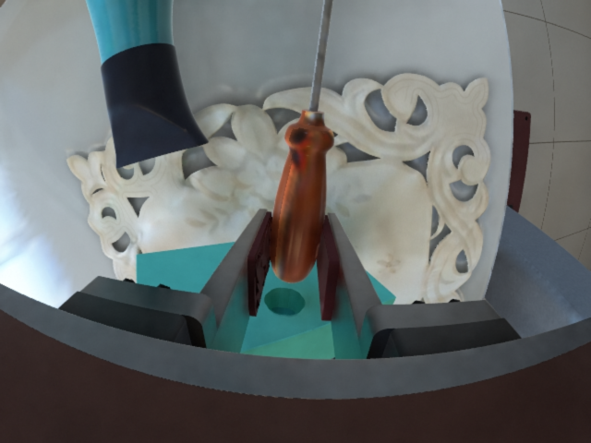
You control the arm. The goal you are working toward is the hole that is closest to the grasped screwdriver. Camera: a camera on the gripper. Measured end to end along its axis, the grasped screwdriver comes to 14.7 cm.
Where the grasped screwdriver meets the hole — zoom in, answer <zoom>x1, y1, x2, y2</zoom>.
<zoom>140, 100, 460, 420</zoom>
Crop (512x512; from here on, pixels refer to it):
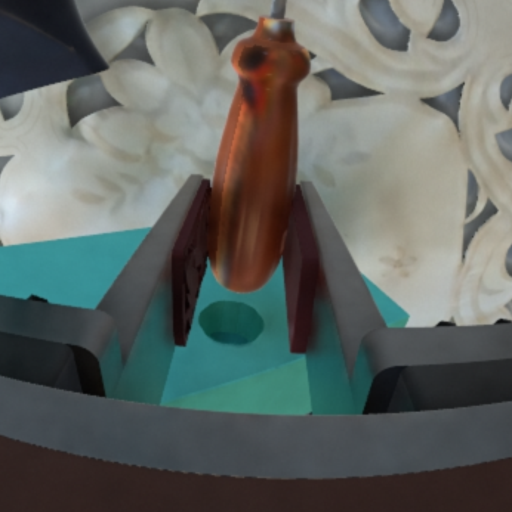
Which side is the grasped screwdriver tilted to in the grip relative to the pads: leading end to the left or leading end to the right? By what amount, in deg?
4° left
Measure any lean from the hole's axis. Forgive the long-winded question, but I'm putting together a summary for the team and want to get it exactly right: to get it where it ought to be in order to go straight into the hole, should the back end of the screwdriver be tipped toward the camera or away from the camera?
Away
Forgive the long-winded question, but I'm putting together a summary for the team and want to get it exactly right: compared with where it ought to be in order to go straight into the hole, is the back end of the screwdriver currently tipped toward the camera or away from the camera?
Toward
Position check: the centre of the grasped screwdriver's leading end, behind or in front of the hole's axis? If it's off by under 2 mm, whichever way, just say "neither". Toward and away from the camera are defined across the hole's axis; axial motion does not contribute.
in front
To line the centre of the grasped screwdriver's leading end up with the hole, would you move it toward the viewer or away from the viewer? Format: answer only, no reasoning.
away
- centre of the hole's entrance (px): (231, 321)
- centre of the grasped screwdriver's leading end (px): (240, 281)
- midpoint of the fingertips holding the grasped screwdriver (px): (249, 218)
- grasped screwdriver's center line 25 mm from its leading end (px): (251, 205)
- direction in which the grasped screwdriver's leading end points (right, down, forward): [-0.12, 0.86, 0.50]
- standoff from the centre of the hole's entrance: 25.8 mm
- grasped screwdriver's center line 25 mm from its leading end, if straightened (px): (253, 201)
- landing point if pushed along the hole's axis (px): (229, 345)
